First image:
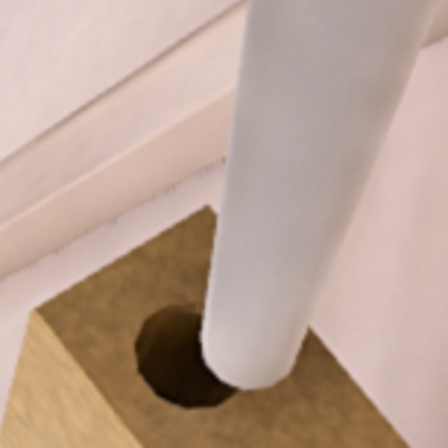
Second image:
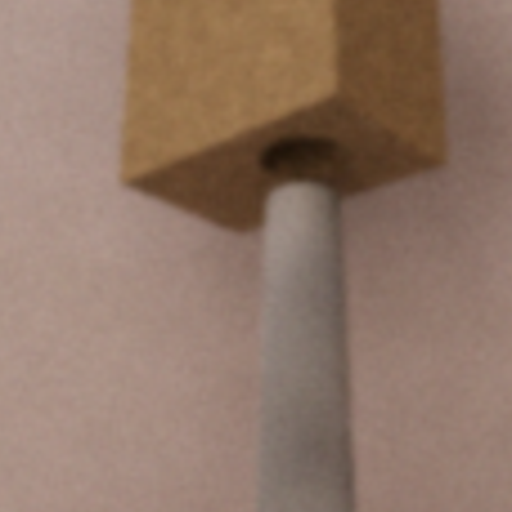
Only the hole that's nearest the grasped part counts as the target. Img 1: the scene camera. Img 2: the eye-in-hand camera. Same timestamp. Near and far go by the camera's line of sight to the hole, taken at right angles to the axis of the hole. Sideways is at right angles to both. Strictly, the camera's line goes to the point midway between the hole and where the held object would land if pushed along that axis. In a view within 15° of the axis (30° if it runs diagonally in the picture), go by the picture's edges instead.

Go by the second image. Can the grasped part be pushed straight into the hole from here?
Not yet. Swing the grasped part's tail end 8° to the far side, pivoting on its leading end. Move the grasped part 4.1 mm to the near side. Then guide it straight in.
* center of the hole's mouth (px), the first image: x=192, y=354
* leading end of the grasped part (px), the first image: x=249, y=345
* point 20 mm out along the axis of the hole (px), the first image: x=253, y=240
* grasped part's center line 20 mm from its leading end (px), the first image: x=282, y=221
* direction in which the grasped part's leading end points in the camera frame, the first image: [-0.07, 0.45, 0.89]
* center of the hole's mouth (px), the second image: x=305, y=158
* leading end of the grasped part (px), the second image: x=304, y=202
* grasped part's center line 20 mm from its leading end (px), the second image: x=305, y=367
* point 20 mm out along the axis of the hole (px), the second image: x=305, y=334
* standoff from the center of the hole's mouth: 3.3 mm
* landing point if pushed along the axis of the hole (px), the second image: x=303, y=175
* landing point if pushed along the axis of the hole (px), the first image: x=239, y=361
